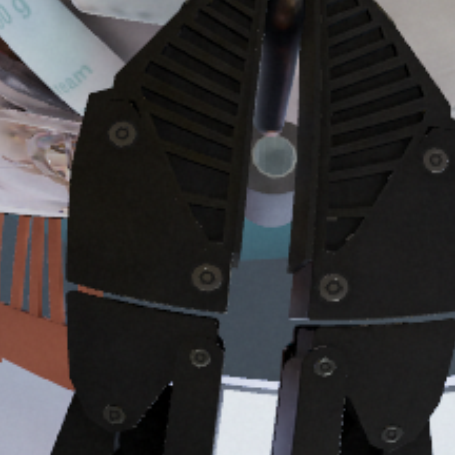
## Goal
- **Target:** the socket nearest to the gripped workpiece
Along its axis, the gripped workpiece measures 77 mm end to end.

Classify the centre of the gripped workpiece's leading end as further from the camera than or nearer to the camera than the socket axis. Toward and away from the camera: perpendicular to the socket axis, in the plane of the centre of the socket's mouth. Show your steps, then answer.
Leading end at [268, 123], socket at [274, 155]
Gap along the axis ≈ 21.6 mm
Pushed straight in, it lands at [266, 150]
Its miss has a component of 4.9 px further from the camera
Scale that way ≈ 2.36 px/mm
Offset = 4.9 / 2.36 = 2.1 mm
Final answer: further
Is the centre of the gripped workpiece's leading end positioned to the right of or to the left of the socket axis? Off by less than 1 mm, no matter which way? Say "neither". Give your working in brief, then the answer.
Leading end at [268, 123], socket at [274, 155]
Gap along the axis ≈ 21.6 mm
Pushed straight in, it lands at [266, 150]
Its miss has a component of 7.8 px to the left
Scale that way ≈ 2.72 px/mm
Offset = 7.8 / 2.72 = 2.9 mm
Final answer: left
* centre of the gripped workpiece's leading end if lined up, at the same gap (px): [276, 129]
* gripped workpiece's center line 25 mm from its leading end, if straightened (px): [269, 84]
